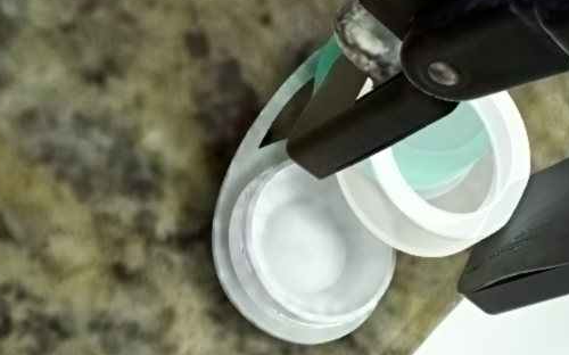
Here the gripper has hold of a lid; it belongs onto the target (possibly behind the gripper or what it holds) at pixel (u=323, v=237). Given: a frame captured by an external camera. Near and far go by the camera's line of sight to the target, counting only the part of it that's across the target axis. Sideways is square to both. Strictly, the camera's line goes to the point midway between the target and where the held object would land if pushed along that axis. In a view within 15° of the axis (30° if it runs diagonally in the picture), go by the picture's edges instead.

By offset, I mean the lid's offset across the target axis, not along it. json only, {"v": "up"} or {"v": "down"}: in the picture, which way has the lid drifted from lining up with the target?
{"v": "up"}
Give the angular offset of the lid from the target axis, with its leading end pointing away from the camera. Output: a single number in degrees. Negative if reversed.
-1
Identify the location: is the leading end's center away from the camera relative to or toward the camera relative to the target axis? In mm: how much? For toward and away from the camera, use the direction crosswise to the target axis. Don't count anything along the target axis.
away, 17.3 mm
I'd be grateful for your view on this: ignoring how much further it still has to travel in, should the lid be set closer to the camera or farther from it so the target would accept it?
closer
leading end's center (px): (418, 158)
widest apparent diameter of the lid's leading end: 202 px
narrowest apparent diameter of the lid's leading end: 163 px
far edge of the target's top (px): (389, 208)
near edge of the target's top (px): (253, 269)
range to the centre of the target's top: 23.2 cm
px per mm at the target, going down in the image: 6.4
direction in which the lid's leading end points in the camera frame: [-0.40, 0.20, 0.90]
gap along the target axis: 7.5 mm
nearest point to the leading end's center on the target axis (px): (347, 227)
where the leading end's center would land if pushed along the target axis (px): (393, 170)
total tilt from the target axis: 1°
